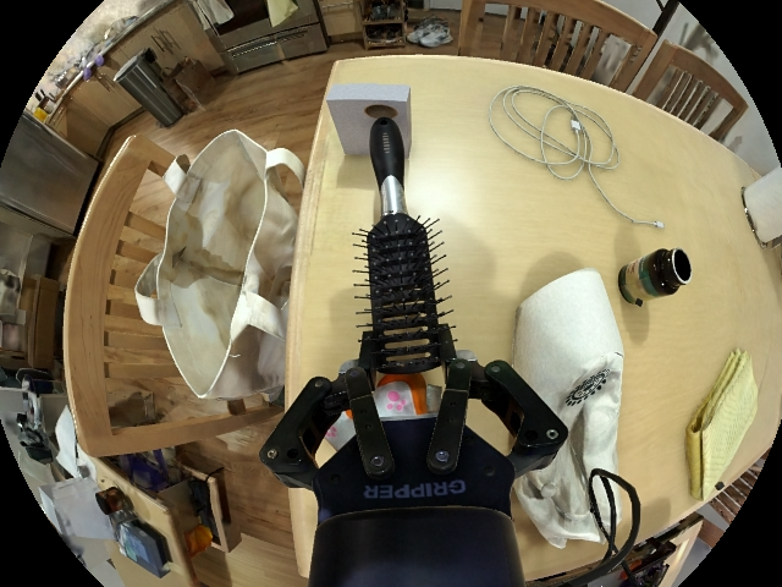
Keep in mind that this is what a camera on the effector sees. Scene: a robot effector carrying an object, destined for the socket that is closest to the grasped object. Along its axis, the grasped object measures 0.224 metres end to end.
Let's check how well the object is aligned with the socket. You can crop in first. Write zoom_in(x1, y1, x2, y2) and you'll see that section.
zoom_in(330, 70, 460, 200)
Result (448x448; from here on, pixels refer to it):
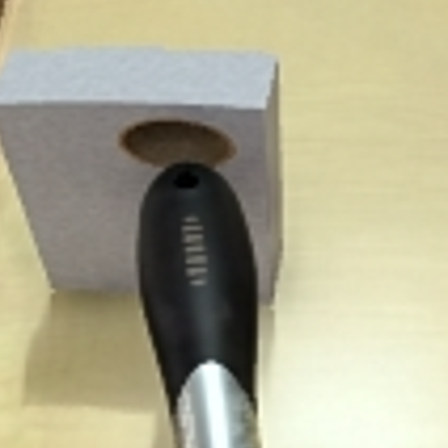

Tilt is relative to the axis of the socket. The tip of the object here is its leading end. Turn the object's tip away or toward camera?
toward

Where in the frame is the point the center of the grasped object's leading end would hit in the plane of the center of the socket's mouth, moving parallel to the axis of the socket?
[186, 156]

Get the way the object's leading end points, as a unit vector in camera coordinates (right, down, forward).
[-0.11, -0.98, 0.19]

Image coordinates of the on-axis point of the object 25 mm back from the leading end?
[192, 227]

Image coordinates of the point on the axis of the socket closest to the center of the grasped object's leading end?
[173, 153]

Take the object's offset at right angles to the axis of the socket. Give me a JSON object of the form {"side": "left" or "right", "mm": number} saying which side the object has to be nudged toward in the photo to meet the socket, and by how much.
{"side": "left", "mm": 3.7}

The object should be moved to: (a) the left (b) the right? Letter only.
a

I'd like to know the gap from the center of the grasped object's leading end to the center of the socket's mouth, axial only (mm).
3.8

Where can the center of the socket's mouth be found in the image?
[175, 144]

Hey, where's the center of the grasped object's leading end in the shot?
[184, 165]

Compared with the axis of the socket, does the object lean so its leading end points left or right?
left
